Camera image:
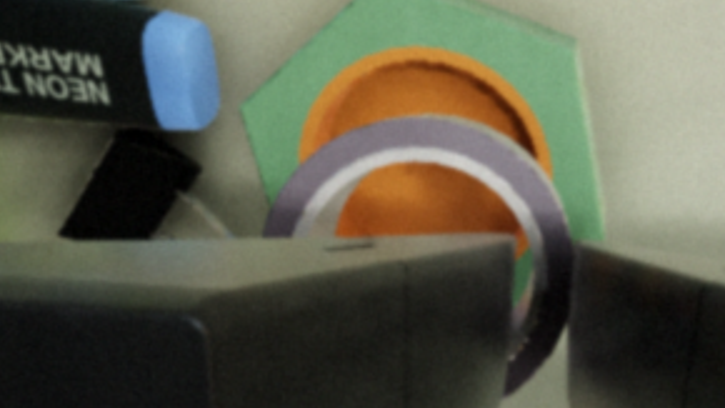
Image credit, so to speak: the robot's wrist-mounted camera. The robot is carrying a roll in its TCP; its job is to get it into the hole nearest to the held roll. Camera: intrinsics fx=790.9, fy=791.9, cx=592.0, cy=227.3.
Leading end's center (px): (435, 250)
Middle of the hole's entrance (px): (425, 175)
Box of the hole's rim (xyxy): [312, 60, 539, 280]
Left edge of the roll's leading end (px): (296, 251)
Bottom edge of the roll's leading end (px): (441, 379)
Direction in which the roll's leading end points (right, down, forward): [-0.07, -0.17, 0.98]
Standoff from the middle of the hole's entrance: 37.5 mm
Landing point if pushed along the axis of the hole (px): (477, 174)
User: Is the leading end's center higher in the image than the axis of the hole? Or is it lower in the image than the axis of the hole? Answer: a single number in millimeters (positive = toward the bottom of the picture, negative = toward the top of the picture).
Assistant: -0.2
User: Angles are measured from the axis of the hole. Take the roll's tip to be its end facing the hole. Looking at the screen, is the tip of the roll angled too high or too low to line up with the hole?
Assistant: Too low
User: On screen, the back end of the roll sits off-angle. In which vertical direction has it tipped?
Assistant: Up
